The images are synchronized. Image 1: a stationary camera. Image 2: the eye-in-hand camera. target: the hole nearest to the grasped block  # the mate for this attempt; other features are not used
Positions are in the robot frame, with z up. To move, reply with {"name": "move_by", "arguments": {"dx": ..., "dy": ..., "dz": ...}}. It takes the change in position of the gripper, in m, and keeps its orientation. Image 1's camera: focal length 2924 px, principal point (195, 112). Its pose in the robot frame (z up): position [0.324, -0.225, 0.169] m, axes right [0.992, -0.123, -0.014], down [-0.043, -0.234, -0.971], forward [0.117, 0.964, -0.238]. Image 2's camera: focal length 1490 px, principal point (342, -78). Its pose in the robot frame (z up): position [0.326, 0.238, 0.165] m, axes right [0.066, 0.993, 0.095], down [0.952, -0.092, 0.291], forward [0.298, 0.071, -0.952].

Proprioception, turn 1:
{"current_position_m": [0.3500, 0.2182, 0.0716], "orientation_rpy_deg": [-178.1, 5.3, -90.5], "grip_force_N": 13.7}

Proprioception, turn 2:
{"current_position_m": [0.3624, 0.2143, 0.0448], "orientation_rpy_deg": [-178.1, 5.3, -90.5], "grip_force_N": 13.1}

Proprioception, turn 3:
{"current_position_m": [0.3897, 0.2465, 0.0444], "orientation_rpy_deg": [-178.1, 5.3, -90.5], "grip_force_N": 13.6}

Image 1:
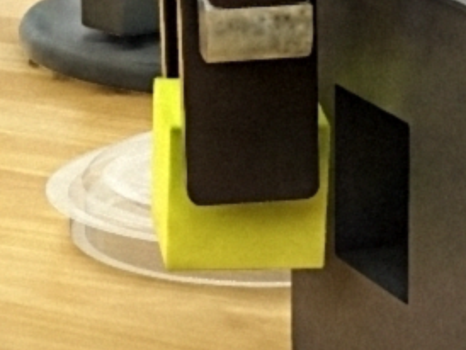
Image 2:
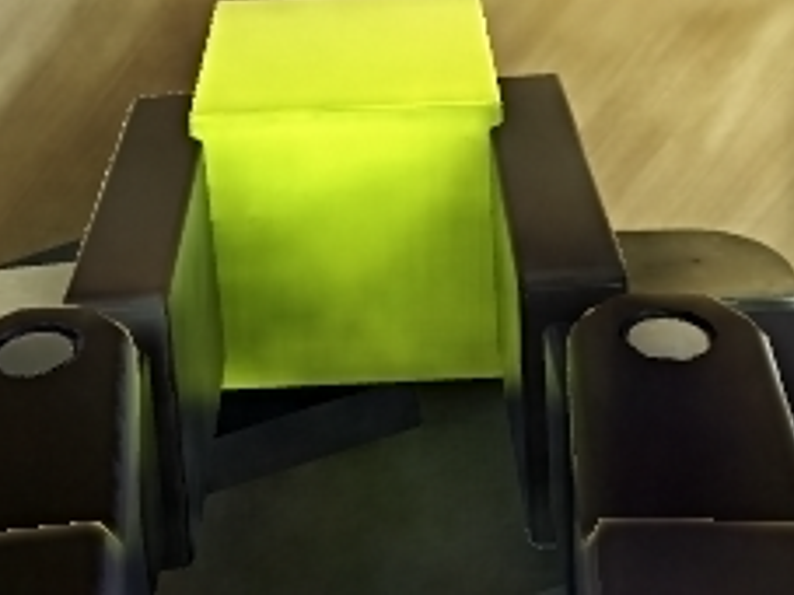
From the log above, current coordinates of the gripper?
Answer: [0.3897, 0.2465, 0.0444]
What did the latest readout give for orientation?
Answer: [-178.1, 5.3, -90.5]
